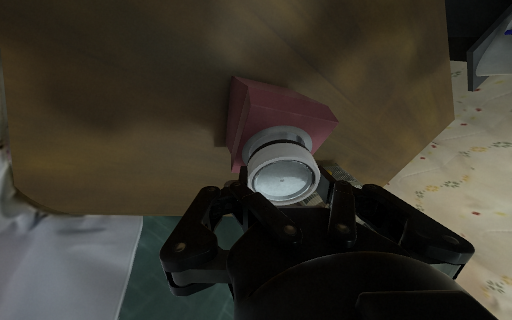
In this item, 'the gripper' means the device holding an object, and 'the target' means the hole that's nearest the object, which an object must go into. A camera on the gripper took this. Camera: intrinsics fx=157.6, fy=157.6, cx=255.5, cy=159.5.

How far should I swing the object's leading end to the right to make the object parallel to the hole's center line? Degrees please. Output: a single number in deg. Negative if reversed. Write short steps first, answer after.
Leading end at (279, 165)
20 mm back along its center line: (282, 179)
If it were straight, that would be at (282, 181)
The difference has a component of 0.3 px to the left
At about 1.0 px/mm, that's 0.3 / 1.0 = 0.3 mm
Its back end leans asin(0.3 / 20) = 1° that way, so its leading end points to the right
Final answer: -1

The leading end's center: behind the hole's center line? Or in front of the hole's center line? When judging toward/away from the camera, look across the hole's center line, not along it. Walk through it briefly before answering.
Leading end at (279, 165), hole at (276, 153)
Gap along the axis ≈ 29.1 mm
Pushed straight in, it lands at (274, 146)
Its miss has a component of 7.0 px toward the viewer
Scale that way ≈ 0.53 px/mm
Offset = 7.0 / 0.53 = 13.2 mm
Final answer: in front

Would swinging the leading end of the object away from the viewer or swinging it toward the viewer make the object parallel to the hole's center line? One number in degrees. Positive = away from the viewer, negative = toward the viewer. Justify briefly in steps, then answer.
Leading end at (279, 165)
20 mm back along its center line: (282, 179)
If it were straight, that would be at (282, 181)
The difference has a component of 2.0 px toward the viewer
At about 0.51 px/mm, that's 2.0 / 0.51 = 3.9 mm
Its back end leans asin(3.9 / 20) = 11° that way, so its leading end points away from the viewer
Final answer: -11
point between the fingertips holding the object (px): (279, 171)
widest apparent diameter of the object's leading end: 65 px
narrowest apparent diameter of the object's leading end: 47 px
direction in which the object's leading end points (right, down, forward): [-0.03, -0.64, 0.77]
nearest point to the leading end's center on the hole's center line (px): (281, 172)
